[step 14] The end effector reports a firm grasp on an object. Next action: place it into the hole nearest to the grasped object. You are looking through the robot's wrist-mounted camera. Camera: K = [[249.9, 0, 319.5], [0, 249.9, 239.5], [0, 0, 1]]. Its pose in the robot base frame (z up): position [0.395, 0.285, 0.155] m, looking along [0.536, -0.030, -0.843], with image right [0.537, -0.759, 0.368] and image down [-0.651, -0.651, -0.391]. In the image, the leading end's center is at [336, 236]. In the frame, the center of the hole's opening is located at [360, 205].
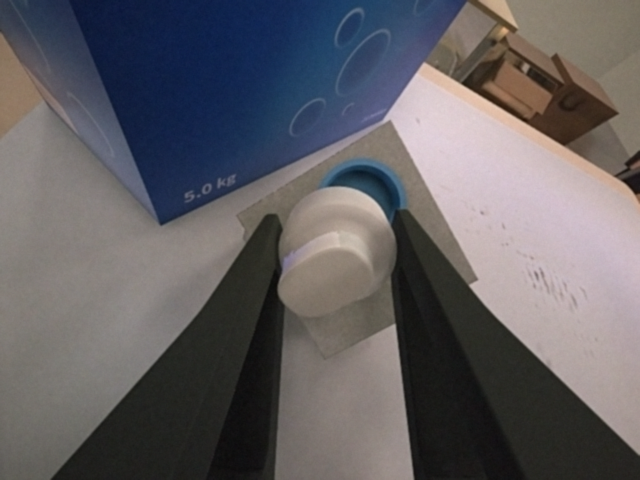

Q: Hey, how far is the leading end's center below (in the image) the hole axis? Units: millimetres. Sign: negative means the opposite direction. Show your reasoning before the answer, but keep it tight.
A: Leading end at [336, 236], hole at [360, 205]
Gap along the axis ≈ 32.9 mm
Pushed straight in, it lands at [335, 229]
Its miss has a component of 24.4 px toward the bottom of the picture
Scale that way ≈ 2.2 px/mm
Offset = 24.4 / 2.2 = 11.1 mm
Final answer: +11.1

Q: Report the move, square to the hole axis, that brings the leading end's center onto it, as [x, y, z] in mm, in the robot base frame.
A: [12.0, -1.1, 9.9]

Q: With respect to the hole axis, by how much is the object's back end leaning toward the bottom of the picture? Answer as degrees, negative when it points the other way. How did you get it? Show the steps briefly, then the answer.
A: Leading end at [336, 236]
20 mm back along its center line: [337, 270]
If it were straight, that would be at [337, 244]
The difference has a component of 27.2 px toward the bottom of the picture
At about 3.88 px/mm, that's 27.2 / 3.88 = 7.0 mm
Its back end leans asin(7.0 / 20) = 20° that way, so its leading end points toward the top of the picture
Final answer: +20

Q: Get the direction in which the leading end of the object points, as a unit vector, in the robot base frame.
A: [0.80, 0.23, -0.56]

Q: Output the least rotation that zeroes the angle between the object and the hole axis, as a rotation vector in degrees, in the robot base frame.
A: [-10, 16, -9]
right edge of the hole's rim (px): [400, 205]
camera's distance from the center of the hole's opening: 11.6 cm
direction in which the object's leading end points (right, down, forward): [0.05, -0.45, 0.89]
